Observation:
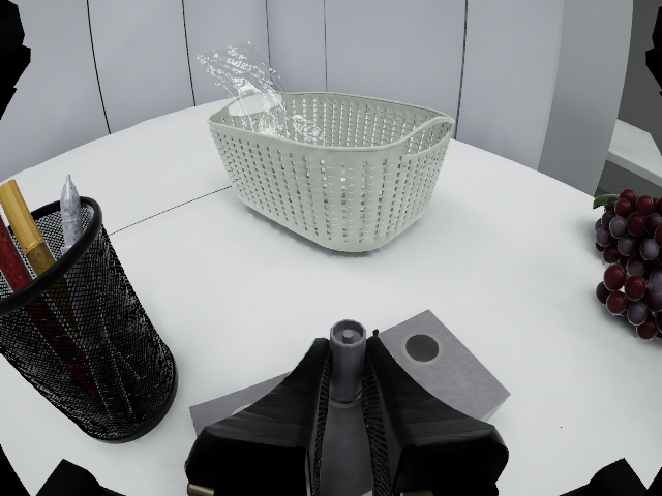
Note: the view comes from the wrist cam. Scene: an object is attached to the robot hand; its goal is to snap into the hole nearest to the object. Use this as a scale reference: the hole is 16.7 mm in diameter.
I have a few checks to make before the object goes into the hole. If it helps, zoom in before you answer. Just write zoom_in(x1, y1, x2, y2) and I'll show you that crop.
zoom_in(280, 310, 430, 460)
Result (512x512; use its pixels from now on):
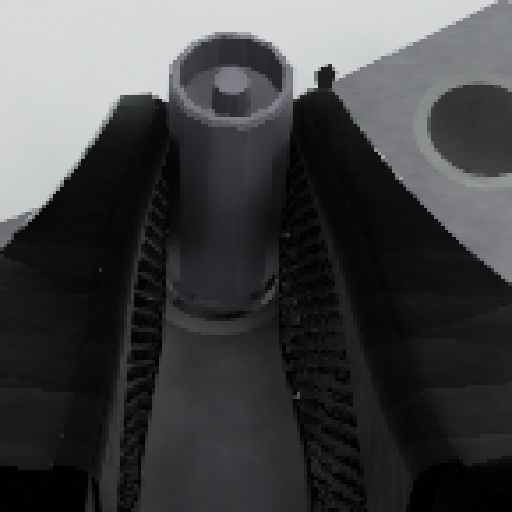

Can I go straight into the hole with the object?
Not yet. Move the object 2 mm to the far side. Then guide it straight in.

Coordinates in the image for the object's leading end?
(221, 261)

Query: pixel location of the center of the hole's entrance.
(218, 263)

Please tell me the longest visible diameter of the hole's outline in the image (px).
130 px

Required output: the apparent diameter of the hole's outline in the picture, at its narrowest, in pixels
111 px

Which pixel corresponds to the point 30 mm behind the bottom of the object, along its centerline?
(229, 115)

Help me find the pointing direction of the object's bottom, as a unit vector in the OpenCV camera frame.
[0.01, 0.82, 0.57]

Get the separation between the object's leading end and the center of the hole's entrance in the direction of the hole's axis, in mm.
5 mm

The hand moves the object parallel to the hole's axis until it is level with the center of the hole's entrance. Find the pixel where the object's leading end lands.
(221, 279)
